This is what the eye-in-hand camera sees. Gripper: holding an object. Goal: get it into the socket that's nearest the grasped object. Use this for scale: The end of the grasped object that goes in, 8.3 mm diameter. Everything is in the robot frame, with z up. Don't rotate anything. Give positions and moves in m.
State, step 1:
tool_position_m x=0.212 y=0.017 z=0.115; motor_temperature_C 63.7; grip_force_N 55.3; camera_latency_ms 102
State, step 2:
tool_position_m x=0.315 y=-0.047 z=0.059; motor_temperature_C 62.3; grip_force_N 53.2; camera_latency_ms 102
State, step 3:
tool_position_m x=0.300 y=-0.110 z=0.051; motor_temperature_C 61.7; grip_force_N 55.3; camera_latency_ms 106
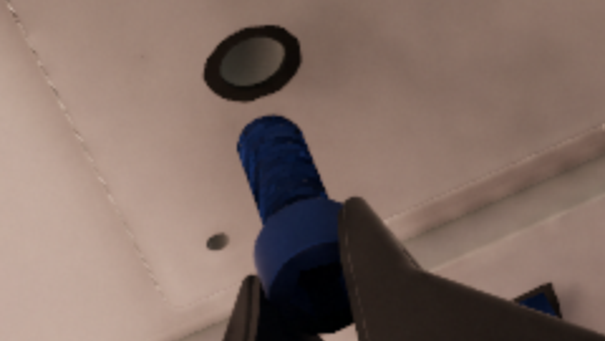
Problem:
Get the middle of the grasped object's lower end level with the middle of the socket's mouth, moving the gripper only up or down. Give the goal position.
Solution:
x=0.300 y=-0.110 z=0.039

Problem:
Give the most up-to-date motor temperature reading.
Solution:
61.7 C
